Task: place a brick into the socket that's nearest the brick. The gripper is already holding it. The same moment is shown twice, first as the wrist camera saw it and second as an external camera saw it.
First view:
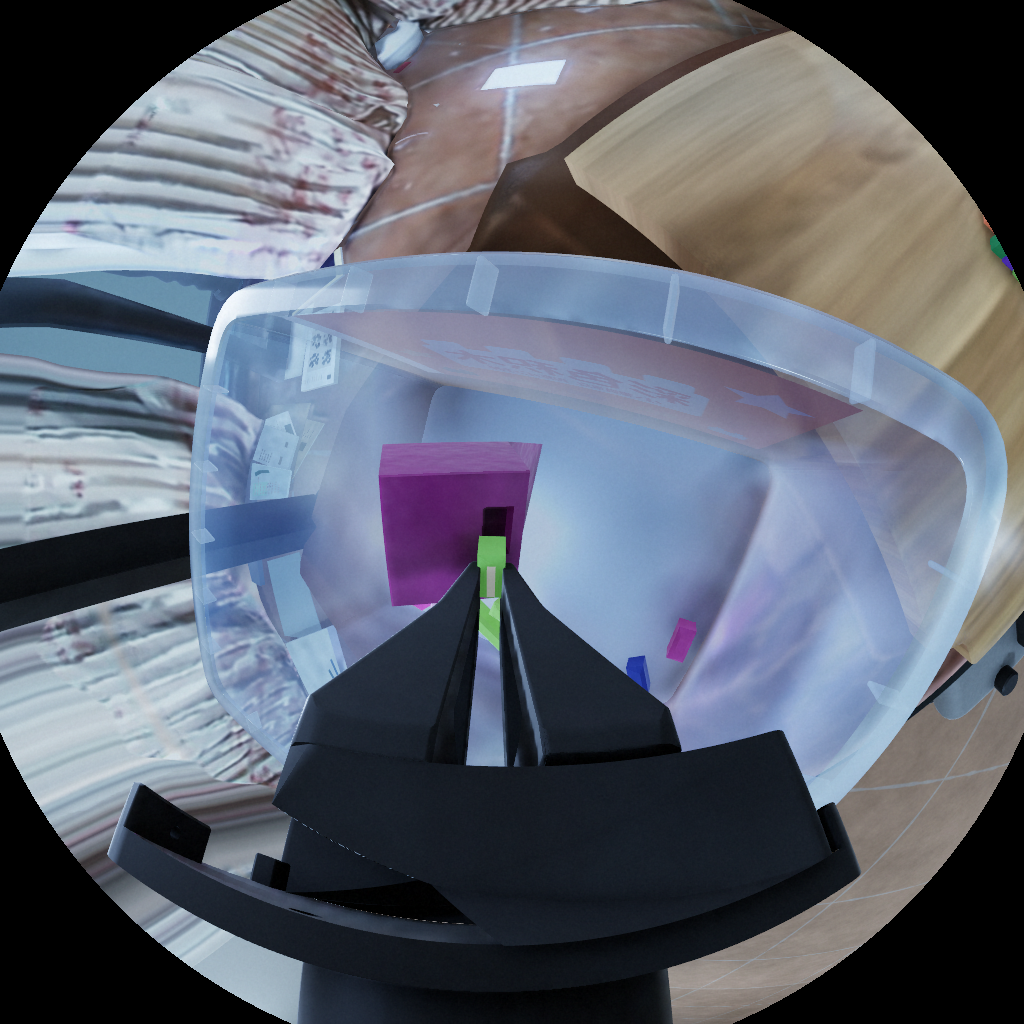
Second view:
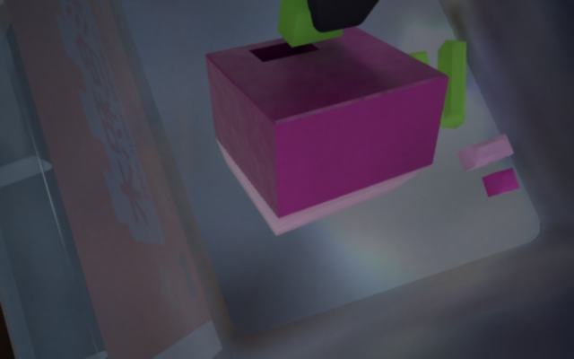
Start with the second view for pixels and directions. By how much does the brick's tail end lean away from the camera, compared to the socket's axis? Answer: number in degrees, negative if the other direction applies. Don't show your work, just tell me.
-12
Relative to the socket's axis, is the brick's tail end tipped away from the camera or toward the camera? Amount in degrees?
toward, 12°
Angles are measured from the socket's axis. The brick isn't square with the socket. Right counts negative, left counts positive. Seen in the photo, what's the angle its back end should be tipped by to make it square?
8°
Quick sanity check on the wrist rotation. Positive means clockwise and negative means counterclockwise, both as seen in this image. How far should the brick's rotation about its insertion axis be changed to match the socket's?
3°
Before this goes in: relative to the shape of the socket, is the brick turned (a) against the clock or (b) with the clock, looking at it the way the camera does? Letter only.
a
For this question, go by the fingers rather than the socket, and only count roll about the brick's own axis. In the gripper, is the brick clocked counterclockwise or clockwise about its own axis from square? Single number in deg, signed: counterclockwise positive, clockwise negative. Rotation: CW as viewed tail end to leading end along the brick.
+1
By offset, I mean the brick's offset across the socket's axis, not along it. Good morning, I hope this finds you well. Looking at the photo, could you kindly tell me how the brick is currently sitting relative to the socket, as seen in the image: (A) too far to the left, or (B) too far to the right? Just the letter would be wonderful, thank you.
B
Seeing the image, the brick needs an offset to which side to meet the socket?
The left
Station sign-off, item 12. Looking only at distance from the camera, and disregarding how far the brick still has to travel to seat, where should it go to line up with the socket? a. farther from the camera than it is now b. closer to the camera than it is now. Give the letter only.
b
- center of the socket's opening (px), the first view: (497, 531)
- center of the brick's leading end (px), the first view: (491, 557)
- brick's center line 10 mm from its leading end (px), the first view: (491, 578)
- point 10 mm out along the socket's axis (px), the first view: (504, 549)
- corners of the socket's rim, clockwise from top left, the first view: (483, 507), (514, 506), (509, 553), (480, 555)
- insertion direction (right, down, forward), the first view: [-0.26, -0.48, 0.84]
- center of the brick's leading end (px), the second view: (309, 33)
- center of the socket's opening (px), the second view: (284, 50)
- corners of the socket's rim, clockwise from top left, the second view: (248, 50), (303, 38), (320, 49), (263, 62)
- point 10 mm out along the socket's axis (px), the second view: (283, 14)
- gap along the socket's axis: 0.0040 m
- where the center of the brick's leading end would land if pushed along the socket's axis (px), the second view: (309, 47)
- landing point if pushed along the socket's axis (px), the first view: (489, 550)
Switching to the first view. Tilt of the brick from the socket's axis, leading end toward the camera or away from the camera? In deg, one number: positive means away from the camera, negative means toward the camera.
+4
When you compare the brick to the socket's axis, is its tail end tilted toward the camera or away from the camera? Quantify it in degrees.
toward, 4°
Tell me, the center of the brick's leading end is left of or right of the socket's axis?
left
